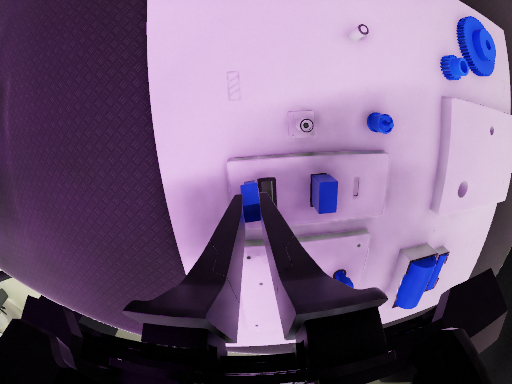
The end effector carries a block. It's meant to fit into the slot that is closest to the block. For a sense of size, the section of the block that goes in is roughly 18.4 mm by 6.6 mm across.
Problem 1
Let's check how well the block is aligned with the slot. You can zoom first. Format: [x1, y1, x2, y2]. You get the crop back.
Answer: [200, 140, 300, 240]
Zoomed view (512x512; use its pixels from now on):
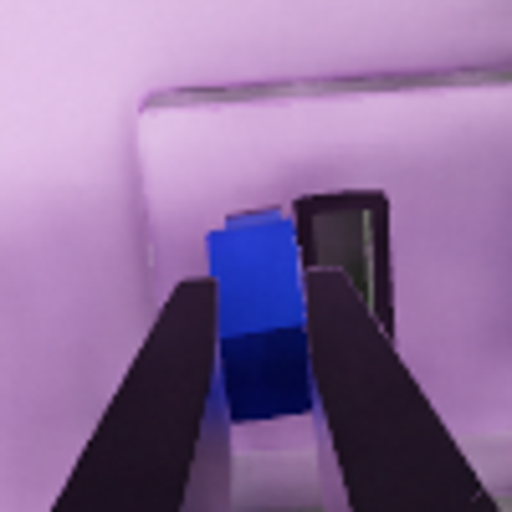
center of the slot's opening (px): (345, 282)
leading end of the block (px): (266, 281)
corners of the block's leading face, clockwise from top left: (224, 214), (280, 204), (306, 345), (253, 354)
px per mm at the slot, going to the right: 7.6
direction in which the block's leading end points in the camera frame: [-0.02, -0.35, 0.94]
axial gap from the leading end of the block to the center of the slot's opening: 11.5 mm
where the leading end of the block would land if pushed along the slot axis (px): (266, 249)

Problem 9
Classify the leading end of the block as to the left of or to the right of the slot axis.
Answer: left

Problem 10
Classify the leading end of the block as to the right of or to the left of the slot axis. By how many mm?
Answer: 9.8 mm left

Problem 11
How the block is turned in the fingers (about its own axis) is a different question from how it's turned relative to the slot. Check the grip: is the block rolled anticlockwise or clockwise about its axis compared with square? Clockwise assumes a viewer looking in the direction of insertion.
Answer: anticlockwise

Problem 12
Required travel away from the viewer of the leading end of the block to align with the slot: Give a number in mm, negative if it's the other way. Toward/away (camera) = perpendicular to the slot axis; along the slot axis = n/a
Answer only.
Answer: 5.6

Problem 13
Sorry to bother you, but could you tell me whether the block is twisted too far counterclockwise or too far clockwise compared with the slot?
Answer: Counterclockwise

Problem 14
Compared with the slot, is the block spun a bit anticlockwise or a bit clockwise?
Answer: anticlockwise

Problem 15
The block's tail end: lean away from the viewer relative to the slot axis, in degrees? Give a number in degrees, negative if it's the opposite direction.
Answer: 0
